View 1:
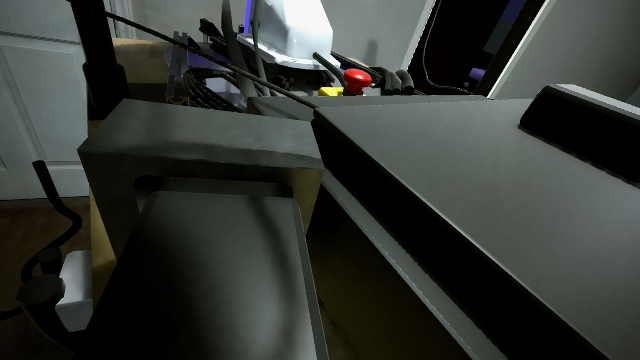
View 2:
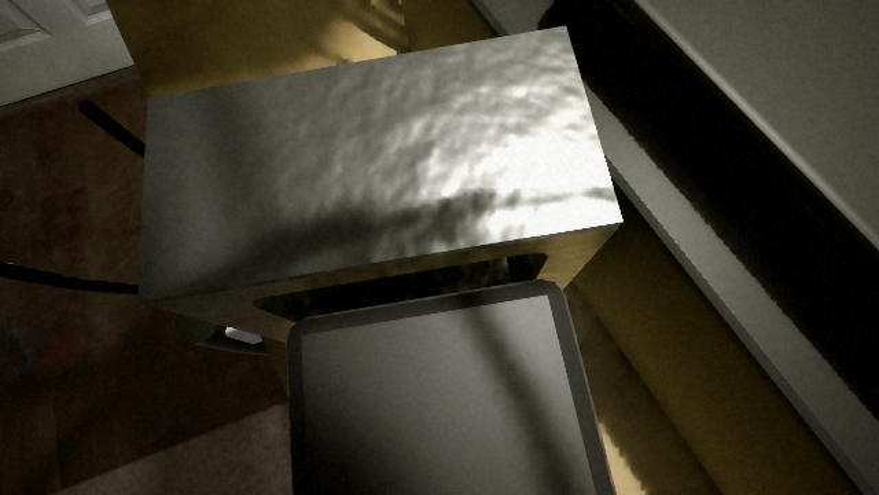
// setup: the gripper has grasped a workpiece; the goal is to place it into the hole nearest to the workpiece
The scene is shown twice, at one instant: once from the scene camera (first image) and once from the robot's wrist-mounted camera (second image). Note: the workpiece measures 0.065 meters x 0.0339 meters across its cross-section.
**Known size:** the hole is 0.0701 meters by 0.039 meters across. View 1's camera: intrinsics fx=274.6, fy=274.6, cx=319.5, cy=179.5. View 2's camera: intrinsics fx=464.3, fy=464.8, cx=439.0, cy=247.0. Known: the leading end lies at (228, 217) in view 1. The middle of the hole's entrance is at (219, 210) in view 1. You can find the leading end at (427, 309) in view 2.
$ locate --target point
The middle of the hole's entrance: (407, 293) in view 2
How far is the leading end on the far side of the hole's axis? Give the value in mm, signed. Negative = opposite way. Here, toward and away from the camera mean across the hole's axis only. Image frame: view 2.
-0.8
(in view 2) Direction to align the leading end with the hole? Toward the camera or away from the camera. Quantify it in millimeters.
away, 0.8 mm
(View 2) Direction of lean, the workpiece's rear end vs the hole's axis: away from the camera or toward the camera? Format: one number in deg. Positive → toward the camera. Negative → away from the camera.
2.5
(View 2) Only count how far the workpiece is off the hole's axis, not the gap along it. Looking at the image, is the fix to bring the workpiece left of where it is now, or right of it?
The fix is to bring it left.
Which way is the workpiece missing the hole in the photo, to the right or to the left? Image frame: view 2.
It's missing it to the right.
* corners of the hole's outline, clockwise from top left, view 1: (130, 174), (295, 184), (284, 236), (145, 235)
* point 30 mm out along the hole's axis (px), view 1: (211, 262)
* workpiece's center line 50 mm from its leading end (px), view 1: (217, 319)
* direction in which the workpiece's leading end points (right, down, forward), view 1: [-0.19, -0.59, 0.78]
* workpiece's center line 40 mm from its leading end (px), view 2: (452, 480)
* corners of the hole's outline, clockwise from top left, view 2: (240, 301), (552, 249), (530, 287), (301, 325)
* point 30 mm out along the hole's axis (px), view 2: (423, 414)
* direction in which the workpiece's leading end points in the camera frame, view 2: [-0.15, -0.93, 0.35]
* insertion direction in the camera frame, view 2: [-0.15, -0.94, 0.30]
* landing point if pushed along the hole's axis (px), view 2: (424, 290)
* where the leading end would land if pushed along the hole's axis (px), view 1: (229, 210)
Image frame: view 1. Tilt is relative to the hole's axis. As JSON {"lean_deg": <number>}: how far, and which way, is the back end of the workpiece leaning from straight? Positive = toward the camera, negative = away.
{"lean_deg": 2.5}
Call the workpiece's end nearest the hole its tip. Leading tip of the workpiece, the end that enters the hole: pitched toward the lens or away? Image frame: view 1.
Away
